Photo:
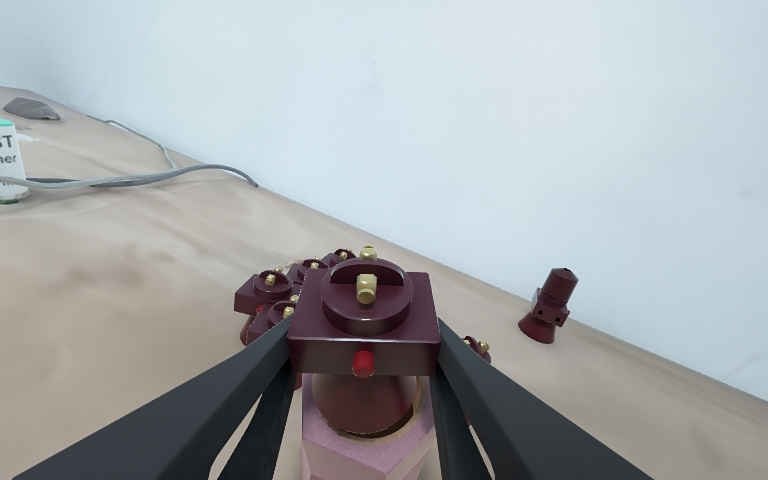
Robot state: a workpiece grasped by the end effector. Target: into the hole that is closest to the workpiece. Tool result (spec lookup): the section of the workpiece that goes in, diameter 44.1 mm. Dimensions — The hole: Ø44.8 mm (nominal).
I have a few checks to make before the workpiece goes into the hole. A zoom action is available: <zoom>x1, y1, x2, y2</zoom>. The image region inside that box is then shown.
<zoom>190, 180, 490, 480</zoom>
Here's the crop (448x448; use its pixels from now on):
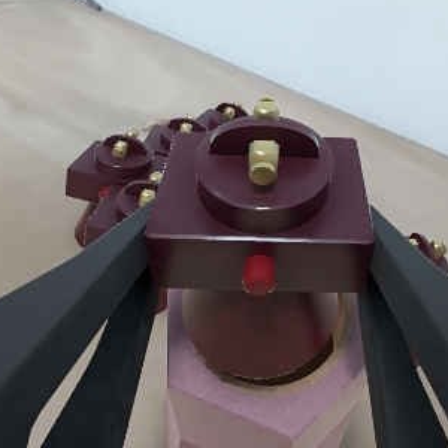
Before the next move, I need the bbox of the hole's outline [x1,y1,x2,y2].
[194, 237, 344, 385]
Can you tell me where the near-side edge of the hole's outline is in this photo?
(264, 386)
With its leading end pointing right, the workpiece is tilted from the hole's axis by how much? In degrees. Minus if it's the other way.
+1
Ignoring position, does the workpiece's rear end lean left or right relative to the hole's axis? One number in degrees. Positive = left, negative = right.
+1
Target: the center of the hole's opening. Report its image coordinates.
(270, 302)
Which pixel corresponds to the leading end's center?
(260, 296)
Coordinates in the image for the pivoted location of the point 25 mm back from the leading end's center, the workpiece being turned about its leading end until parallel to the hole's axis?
(264, 248)
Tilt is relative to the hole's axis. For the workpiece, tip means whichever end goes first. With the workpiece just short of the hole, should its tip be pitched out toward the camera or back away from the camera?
Back away from the camera
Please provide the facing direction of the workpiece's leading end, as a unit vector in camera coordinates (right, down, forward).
[-0.05, 0.82, 0.57]
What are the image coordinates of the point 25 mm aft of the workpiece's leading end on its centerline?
(262, 241)
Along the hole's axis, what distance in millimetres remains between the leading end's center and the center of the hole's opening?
7.6 mm
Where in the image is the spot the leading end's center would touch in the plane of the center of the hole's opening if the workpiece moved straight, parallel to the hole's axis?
(260, 309)
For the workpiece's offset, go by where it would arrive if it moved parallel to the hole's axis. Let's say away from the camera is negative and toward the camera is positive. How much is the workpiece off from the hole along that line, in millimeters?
+2.3 mm
